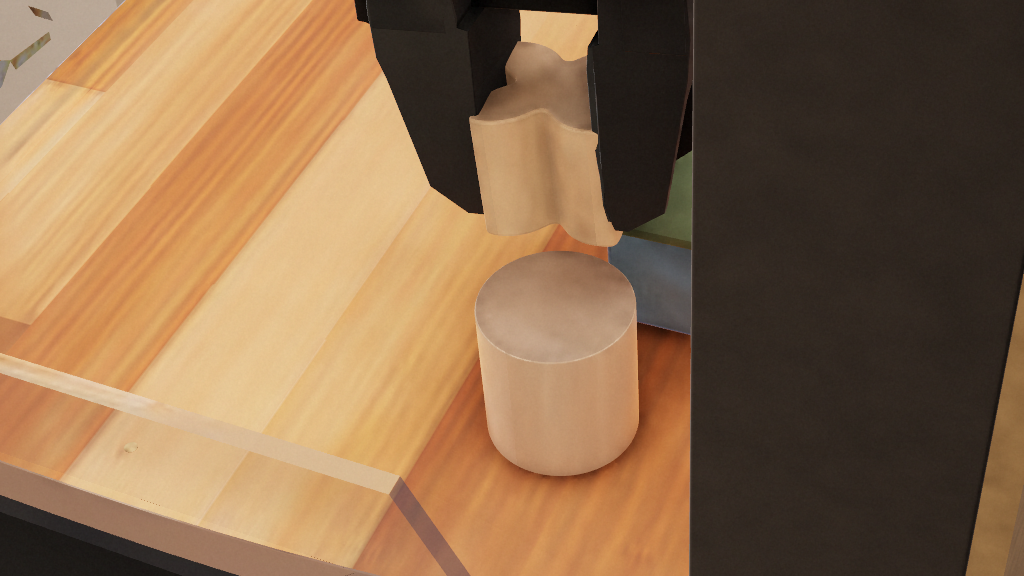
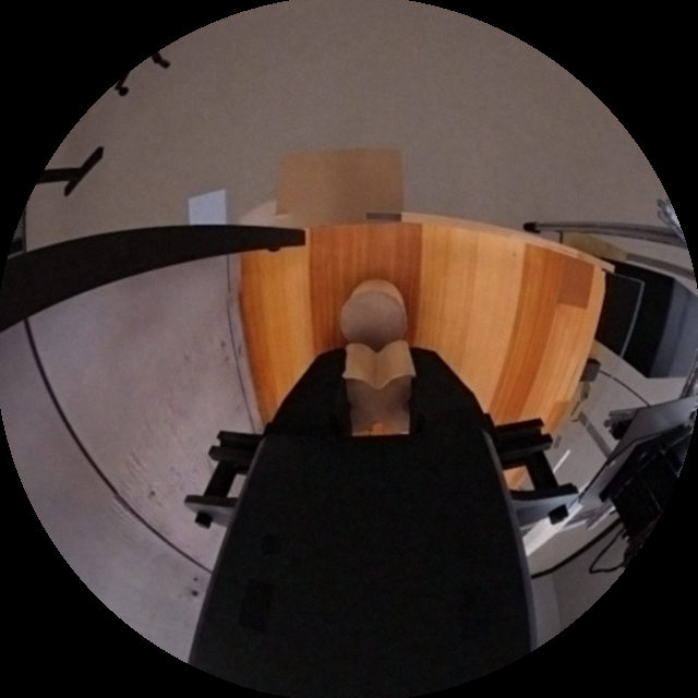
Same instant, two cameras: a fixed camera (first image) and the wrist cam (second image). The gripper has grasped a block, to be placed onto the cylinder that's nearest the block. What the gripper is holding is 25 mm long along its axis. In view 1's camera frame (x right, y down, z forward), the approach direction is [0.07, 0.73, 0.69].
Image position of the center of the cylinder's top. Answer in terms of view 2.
(373, 322)

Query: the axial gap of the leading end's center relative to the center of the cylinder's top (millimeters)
10 mm

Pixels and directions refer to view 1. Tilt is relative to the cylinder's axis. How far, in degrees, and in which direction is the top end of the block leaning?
3° to the left

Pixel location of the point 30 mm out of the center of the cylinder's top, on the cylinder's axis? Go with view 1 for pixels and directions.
(546, 173)

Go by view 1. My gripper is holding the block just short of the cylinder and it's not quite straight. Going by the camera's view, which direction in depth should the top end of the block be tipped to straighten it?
Toward the camera

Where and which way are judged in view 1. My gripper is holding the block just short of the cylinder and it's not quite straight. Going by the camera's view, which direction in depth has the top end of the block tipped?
Away from the camera

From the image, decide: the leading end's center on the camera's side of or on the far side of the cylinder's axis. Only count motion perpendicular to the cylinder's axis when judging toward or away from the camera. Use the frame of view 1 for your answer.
Far side

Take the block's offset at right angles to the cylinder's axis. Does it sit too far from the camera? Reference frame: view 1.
Yes.

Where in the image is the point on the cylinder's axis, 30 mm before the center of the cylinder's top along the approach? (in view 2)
(367, 353)

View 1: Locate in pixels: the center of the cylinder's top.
(554, 303)

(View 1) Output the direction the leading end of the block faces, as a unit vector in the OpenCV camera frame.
[0.11, 0.75, 0.65]

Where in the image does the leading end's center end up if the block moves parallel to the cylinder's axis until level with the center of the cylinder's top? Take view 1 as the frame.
(571, 242)

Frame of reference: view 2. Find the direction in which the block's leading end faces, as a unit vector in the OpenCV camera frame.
[0.09, -0.44, 0.89]

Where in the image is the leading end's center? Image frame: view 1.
(569, 200)

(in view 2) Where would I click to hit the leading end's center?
(378, 368)

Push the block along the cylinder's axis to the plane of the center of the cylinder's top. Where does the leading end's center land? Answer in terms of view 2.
(379, 357)

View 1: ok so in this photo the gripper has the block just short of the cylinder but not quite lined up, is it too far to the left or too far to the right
too far to the right

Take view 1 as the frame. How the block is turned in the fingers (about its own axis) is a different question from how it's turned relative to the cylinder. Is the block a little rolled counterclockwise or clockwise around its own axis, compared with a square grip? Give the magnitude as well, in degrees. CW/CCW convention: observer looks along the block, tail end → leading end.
0°

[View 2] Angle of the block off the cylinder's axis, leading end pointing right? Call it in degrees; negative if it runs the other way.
-4

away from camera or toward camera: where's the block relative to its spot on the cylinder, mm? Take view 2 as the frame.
away from camera, 16 mm

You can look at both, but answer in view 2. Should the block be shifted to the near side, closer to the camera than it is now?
Yes
